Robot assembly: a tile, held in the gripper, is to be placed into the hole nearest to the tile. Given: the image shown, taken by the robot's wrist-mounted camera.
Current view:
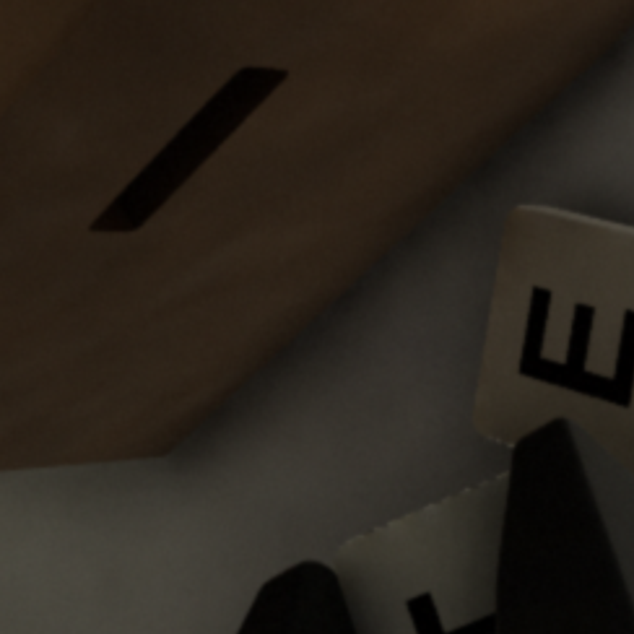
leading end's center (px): x=458, y=500
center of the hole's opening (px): x=186, y=152
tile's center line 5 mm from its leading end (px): x=483, y=567
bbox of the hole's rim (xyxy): [83, 65, 293, 232]
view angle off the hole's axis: 63.1 degrees
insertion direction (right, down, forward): [-0.43, -0.79, 0.43]
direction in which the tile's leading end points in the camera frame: [-0.31, -0.84, 0.45]
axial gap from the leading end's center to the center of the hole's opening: 30.8 mm
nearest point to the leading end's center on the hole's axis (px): x=368, y=519
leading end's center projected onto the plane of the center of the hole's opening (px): x=275, y=148
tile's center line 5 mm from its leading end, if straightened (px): x=491, y=564
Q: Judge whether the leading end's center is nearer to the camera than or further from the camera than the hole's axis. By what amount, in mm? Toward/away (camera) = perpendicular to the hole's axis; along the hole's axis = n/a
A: 6.1 mm further
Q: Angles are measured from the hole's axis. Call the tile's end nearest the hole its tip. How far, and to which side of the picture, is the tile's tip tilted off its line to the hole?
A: 7.0° to the right
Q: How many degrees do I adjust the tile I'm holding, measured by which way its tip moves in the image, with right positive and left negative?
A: -7.0°
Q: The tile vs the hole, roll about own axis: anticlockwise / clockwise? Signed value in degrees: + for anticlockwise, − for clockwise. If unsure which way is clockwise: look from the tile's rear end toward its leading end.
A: -28.0
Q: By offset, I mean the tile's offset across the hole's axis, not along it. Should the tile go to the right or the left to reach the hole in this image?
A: The left
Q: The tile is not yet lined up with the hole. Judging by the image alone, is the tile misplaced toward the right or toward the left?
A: Toward the right
